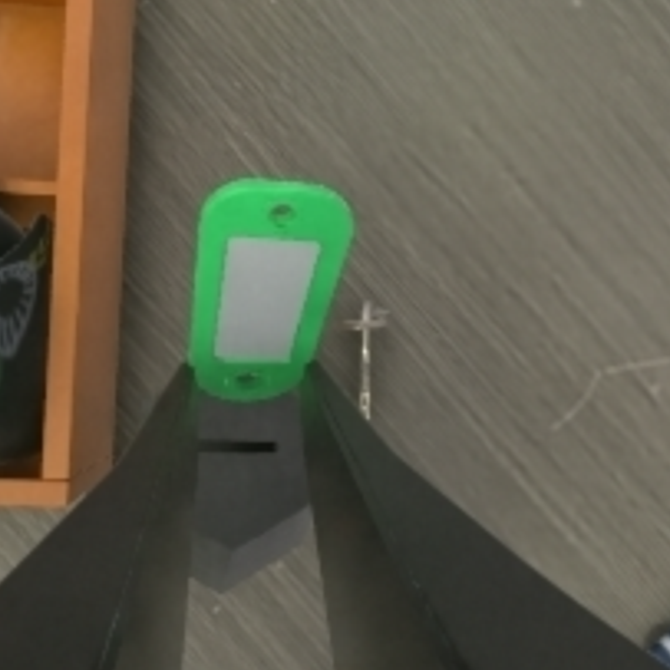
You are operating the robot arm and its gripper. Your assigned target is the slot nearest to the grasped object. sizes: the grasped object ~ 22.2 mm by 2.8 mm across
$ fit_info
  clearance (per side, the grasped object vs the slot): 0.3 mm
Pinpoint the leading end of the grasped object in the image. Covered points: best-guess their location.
(243, 396)
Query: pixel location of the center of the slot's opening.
(231, 446)
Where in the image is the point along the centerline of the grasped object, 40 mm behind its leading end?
(274, 240)
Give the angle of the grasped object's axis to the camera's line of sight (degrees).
35°
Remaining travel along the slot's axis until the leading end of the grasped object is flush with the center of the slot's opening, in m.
0.026 m
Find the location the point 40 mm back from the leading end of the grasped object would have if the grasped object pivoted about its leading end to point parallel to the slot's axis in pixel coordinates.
(271, 245)
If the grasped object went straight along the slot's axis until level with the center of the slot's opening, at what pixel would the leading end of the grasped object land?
(231, 458)
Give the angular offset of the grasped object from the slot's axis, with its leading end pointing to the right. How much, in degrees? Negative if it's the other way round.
-1
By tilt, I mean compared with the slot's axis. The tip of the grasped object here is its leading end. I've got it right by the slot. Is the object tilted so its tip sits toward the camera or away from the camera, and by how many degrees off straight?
Tip toward the camera, 2°
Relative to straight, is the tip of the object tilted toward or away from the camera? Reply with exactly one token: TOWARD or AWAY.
TOWARD
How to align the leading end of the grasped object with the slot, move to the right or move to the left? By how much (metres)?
left, 0.001 m
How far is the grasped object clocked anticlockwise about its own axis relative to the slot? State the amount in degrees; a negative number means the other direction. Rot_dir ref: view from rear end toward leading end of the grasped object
2
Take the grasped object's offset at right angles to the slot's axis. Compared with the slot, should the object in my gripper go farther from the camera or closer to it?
It should go farther from the camera.
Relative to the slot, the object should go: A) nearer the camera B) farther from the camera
B
